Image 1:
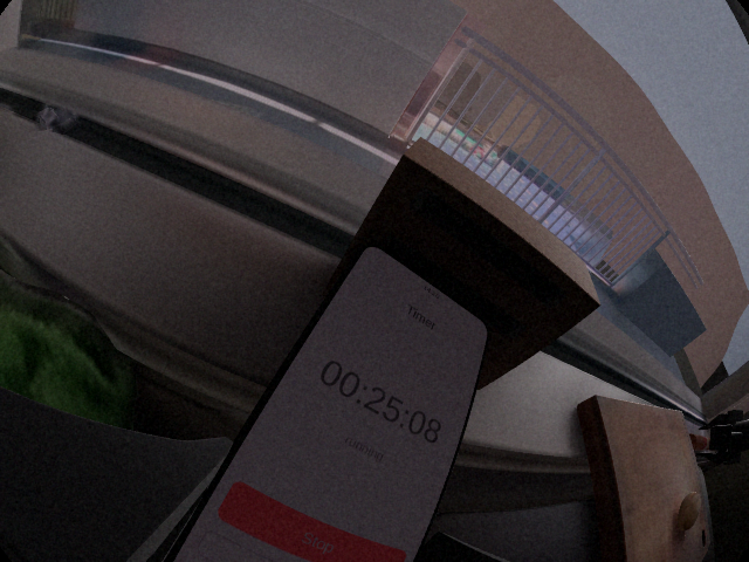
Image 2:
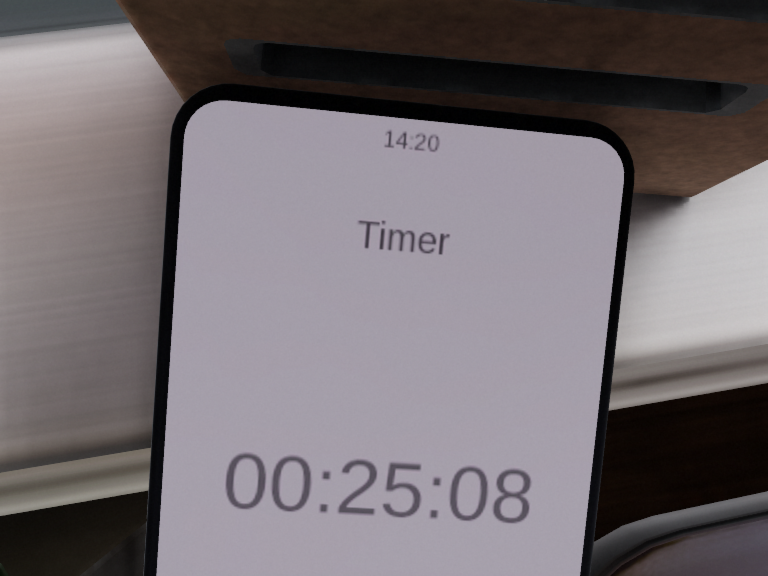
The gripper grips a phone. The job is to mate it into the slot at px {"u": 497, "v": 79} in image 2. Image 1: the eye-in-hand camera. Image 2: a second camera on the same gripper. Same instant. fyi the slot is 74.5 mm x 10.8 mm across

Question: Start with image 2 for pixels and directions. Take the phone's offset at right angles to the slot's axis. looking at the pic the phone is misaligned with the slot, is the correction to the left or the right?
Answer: to the right

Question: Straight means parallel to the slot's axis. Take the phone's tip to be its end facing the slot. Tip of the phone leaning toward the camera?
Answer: Yes

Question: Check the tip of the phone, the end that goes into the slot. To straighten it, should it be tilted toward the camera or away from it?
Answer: Away from it

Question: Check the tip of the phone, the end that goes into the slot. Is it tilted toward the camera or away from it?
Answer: Toward the camera

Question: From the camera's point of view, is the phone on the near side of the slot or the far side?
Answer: The far side.

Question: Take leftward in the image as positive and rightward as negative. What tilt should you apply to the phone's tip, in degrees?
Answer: 2°

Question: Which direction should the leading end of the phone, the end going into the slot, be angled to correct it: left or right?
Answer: left

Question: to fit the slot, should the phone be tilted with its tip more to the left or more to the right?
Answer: left
